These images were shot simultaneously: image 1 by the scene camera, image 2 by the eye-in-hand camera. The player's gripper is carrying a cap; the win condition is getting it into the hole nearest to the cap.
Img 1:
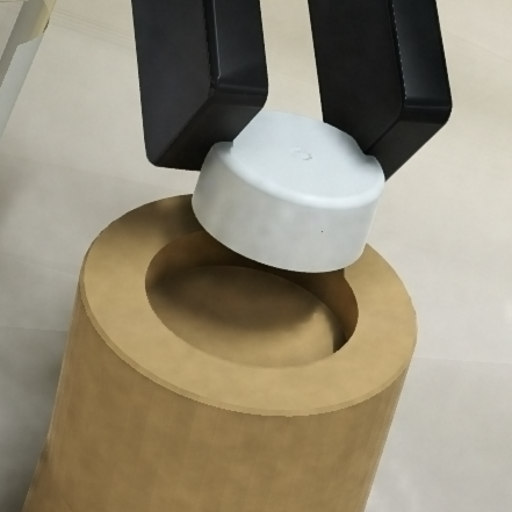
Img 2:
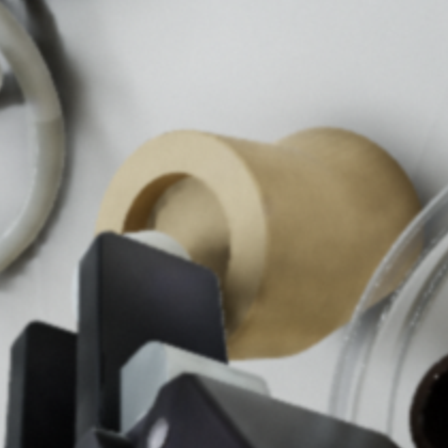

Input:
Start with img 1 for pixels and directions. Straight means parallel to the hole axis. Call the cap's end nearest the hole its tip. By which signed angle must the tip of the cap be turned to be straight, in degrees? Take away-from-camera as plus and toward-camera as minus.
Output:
+7°
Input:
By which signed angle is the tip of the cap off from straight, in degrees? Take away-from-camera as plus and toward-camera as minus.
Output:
-7°
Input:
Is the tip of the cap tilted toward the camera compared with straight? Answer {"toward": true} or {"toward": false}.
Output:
{"toward": true}
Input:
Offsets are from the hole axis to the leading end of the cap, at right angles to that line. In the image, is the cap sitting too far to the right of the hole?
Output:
Yes
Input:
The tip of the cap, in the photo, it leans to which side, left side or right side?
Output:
left
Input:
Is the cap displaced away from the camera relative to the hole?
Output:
Yes
